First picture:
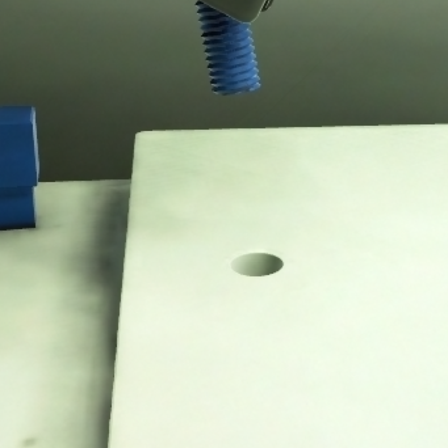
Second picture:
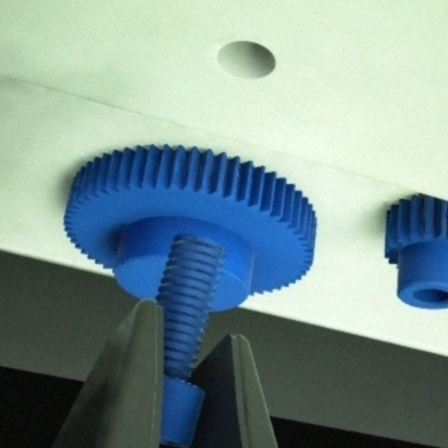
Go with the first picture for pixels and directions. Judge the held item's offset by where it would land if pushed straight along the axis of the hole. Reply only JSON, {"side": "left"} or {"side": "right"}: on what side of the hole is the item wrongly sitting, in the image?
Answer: {"side": "left"}

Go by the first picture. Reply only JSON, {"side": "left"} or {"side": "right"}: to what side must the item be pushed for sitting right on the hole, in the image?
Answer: {"side": "right"}

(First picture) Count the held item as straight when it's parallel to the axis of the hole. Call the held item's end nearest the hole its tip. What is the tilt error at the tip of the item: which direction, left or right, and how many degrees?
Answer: Right, 10°

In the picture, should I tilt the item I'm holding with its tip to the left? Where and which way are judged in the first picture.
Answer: Yes

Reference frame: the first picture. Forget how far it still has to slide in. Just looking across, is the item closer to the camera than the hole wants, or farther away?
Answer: farther away

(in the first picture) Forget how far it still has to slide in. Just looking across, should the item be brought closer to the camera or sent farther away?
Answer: closer

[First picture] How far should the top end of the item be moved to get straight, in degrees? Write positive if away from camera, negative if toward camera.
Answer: -4°
